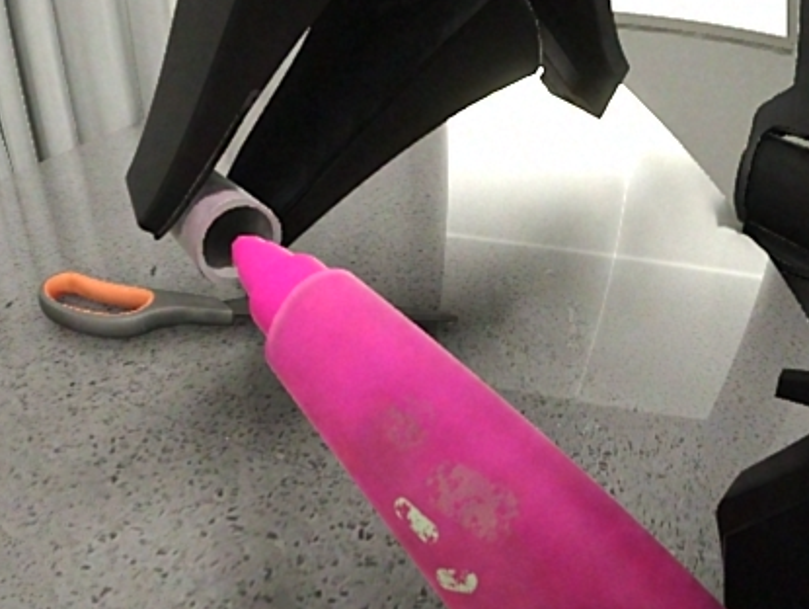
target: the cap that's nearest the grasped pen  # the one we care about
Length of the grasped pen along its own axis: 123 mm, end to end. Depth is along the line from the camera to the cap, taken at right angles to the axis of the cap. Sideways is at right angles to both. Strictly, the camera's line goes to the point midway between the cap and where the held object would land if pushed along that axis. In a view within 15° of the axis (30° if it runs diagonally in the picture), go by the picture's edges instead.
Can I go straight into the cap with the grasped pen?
Yes. It's lined up and straight, so push it straight in.
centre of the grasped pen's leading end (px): [238, 242]
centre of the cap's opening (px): [238, 242]
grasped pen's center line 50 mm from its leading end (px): [453, 465]
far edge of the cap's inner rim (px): [261, 264]
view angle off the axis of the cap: 34°
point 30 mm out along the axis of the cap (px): [341, 343]
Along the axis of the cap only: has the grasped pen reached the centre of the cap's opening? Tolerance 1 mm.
yes
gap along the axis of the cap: 0.6 mm
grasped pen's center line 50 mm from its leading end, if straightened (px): [456, 460]
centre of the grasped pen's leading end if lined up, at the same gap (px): [240, 244]
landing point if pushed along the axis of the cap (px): [237, 241]
